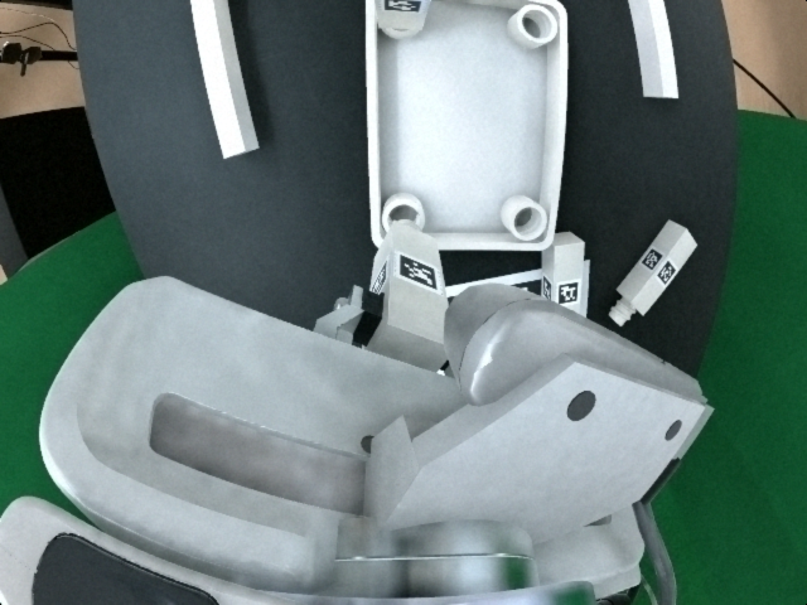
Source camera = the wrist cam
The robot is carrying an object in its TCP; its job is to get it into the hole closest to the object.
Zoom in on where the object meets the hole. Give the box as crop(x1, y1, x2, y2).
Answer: crop(330, 180, 460, 310)
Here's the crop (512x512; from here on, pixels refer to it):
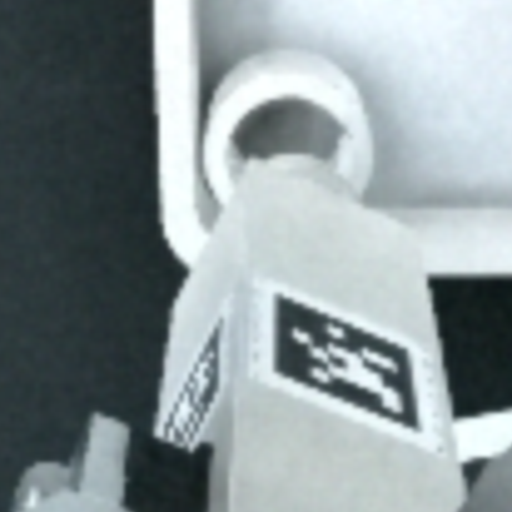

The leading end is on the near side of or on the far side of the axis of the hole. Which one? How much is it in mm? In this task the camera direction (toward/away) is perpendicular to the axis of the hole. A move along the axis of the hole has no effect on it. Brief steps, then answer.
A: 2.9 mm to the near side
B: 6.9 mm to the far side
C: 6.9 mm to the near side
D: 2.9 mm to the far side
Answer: Leading end at (293, 202), hole at (288, 157)
Gap along the axis ≈ 20.3 mm
Pushed straight in, it lands at (291, 172)
Its miss has a component of 14.4 px to the far side
Scale that way ≈ 4.96 px/mm
Offset = 14.4 / 4.96 = 2.9 mm
=> D

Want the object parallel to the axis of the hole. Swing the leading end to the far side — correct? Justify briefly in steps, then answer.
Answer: Leading end at (293, 202)
50 mm back along its center line: (294, 343)
If it were straight, that would be at (302, 303)
The difference has a component of 40.2 px to the far side
At about 6.31 px/mm, that's 40.2 / 6.31 = 6.4 mm
Its rear end leans asin(6.4 / 50) = 7° that way, so its leading end points to the near side
=> yes

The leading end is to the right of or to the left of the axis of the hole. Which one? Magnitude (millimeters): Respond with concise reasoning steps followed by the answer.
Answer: Leading end at (293, 202), hole at (288, 157)
Gap along the axis ≈ 20.3 mm
Pushed straight in, it lands at (291, 172)
Its miss has a component of 1.4 px right
Scale that way ≈ 5.2 px/mm
Offset = 1.4 / 5.2 = 0.3 mm
=> right, 0.3 mm

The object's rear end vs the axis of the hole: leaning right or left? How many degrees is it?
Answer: left, 2°

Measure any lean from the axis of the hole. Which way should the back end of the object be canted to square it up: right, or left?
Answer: It should be canted right.

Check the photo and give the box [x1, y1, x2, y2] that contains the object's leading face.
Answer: [237, 151, 349, 252]

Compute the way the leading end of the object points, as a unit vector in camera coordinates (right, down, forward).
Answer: [0.00, -0.59, 0.81]

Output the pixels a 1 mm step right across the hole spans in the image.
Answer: 5.2

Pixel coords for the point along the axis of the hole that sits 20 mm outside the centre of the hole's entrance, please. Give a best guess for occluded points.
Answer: (290, 187)

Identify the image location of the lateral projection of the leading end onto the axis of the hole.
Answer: (290, 187)
